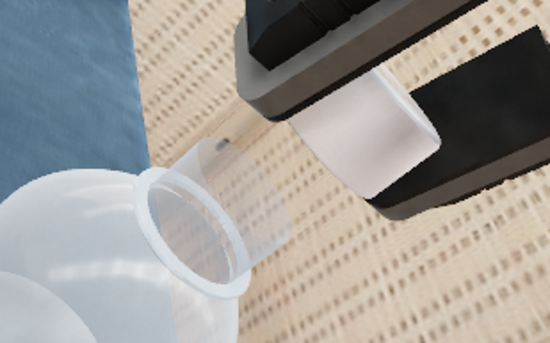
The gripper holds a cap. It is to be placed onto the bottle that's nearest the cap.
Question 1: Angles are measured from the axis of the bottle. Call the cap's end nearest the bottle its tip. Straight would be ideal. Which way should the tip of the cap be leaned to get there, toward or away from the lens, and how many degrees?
Away from the lens, 5°
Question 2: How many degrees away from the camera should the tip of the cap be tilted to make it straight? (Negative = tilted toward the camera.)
5°
